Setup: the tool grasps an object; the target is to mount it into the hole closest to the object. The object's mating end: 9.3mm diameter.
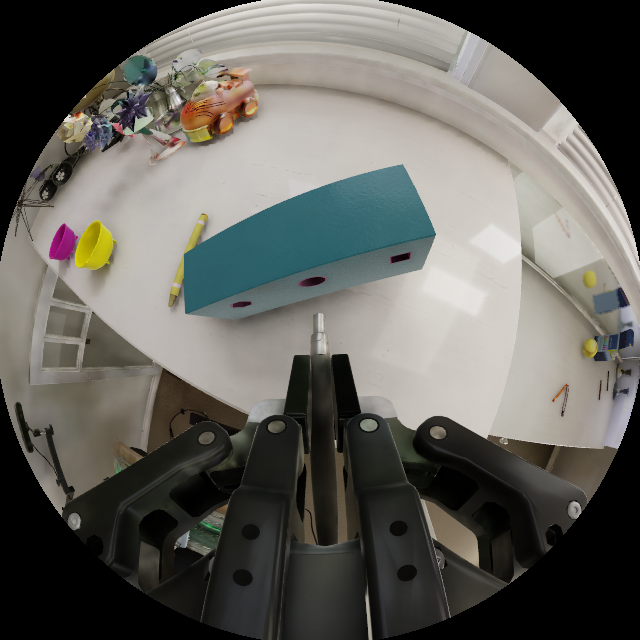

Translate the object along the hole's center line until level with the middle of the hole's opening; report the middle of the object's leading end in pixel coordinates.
(312, 281)
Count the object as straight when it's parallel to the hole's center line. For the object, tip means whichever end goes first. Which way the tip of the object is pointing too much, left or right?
It points too much to the right.
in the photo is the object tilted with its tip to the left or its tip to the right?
right
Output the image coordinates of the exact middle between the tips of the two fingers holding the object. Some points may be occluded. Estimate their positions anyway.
(322, 374)
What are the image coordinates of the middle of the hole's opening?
(312, 281)
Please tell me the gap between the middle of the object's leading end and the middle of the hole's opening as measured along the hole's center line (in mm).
17.9 mm
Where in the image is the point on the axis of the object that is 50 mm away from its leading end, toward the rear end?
(322, 417)
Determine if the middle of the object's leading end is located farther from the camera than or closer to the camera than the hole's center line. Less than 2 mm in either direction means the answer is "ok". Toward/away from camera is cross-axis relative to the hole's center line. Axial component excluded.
ok
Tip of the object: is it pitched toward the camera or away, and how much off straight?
Away, 18°
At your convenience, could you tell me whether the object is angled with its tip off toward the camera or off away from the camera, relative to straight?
Away
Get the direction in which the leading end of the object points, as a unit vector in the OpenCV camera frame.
[-0.03, -0.90, 0.43]
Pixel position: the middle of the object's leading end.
(319, 315)
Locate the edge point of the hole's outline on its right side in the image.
(325, 279)
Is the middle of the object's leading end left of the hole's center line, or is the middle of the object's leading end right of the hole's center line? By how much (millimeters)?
0.0 mm
